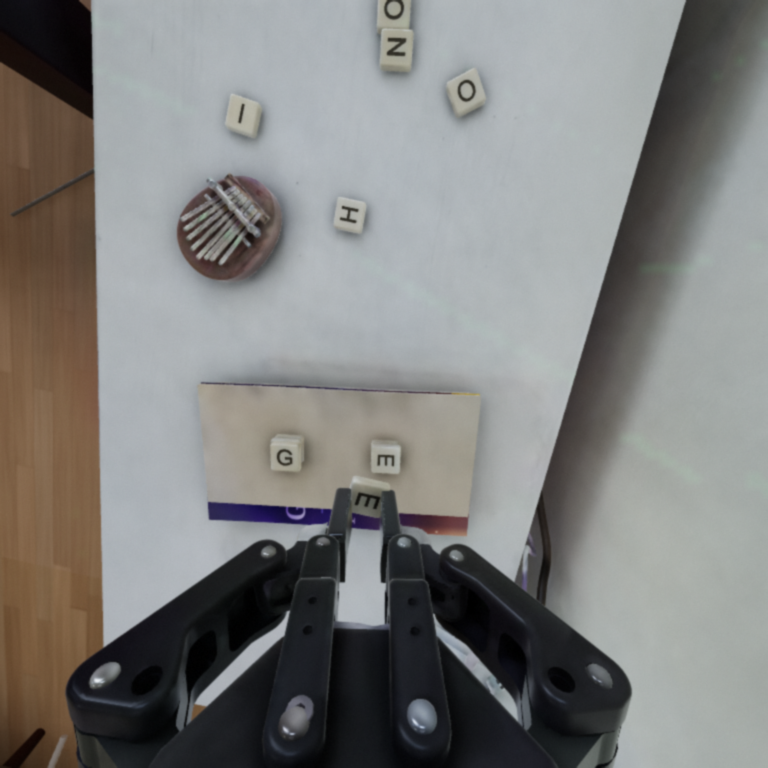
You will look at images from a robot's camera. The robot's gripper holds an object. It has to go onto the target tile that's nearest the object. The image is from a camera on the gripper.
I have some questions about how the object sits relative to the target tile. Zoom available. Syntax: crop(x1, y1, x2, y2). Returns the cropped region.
crop(330, 400, 470, 540)
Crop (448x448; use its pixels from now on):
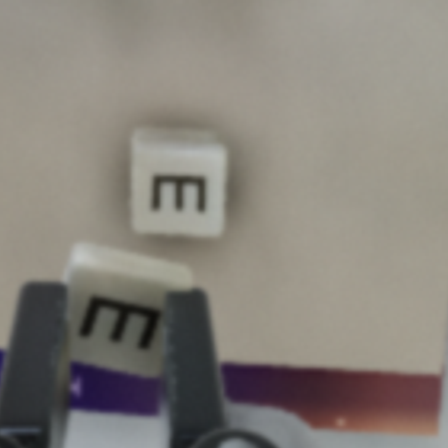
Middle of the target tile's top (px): (178, 193)
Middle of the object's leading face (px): (118, 300)
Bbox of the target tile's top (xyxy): [130, 147, 227, 239]
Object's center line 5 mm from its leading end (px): (117, 322)
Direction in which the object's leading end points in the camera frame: [-0.02, -0.38, 0.93]
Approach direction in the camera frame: [0.05, -0.21, 0.98]
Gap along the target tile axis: 53.9 mm
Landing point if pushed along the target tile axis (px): (144, 163)
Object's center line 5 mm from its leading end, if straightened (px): (115, 318)
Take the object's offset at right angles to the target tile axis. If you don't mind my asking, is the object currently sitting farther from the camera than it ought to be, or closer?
closer
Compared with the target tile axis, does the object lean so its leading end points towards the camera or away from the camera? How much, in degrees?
Towards, 9°
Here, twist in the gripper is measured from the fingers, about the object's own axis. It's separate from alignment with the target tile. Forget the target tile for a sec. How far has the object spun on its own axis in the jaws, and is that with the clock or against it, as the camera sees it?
13 degrees with the clock
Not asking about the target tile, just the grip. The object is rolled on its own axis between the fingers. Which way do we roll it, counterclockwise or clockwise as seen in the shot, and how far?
Counterclockwise, 13°
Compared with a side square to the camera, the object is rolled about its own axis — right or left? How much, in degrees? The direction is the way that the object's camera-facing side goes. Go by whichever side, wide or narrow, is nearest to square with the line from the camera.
Right, 14°
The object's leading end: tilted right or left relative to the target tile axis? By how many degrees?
Left, 5°
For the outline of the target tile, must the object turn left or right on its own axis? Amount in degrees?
Left, 15°
